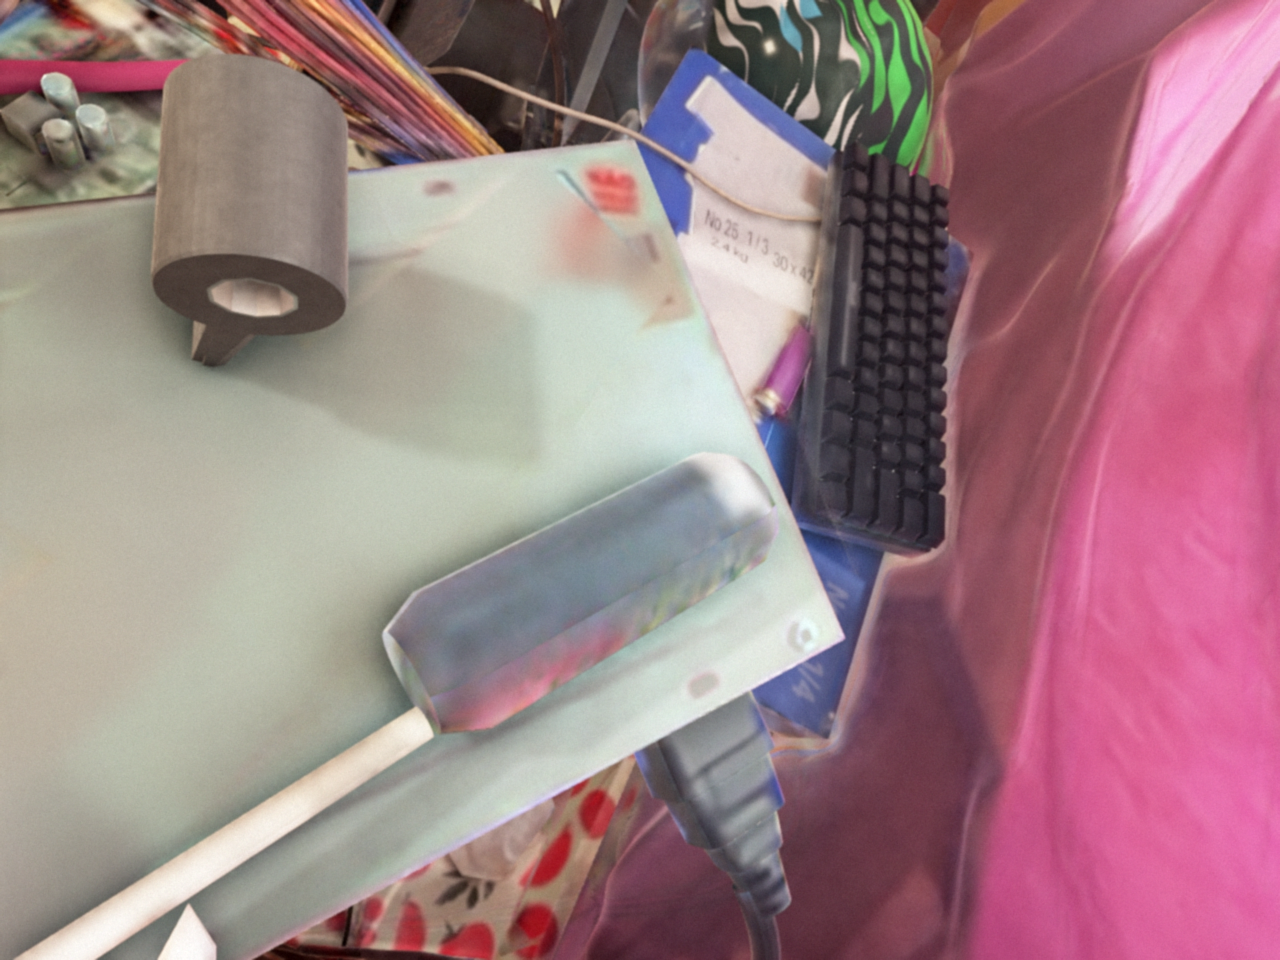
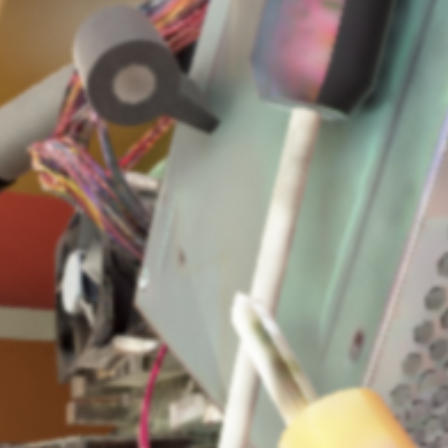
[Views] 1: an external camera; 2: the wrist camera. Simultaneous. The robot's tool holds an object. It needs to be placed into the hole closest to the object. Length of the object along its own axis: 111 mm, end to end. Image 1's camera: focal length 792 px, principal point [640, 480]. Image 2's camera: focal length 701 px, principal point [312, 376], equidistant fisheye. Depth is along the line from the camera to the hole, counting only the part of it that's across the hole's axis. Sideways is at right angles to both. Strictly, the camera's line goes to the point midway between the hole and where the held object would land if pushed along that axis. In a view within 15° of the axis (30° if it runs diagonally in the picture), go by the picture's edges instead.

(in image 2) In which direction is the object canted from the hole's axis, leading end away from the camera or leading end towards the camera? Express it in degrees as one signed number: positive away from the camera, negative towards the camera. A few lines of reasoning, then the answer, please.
If it were straight, the object would be seen about 45° from end-on
It's seen about 46° from end-on
Its tail end leans 46 - 45 = 1° away from the camera, so its leading end points towards the camera
=> -1
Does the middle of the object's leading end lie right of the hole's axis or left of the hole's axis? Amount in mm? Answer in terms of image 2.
Right, 0.3 mm
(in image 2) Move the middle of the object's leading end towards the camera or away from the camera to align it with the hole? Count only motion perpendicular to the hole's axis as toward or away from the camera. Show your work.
Image 2: leading end at [237, 292], hole at [134, 84]
Image 1: leading end at [188, 903], hole at [253, 298]
Let g be the gap along the axis, d the offset away from image 2's camera, and s the offset to the right in image 2
s ≈ 0.3 mm
In image 2 it looks 36.0 mm out along the axis: 0.43 g + 0.9 d = 36.0
In image 1 it looks 64.6 mm out along the axis: 0.9 g + 0.31 d + 0.32 s = 64.6
Solving: g = 69.3 mm, d = 6.9 mm
=> Towards
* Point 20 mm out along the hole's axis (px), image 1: [248, 450]
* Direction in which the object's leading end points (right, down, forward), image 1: [-0.08, -0.98, 0.20]
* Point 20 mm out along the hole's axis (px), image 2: [152, 121]
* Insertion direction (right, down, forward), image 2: [-0.38, -0.71, 0.59]
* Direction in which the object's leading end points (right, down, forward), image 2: [-0.42, -0.70, 0.58]
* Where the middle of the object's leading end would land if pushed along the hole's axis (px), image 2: [146, 105]
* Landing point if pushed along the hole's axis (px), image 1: [215, 310]
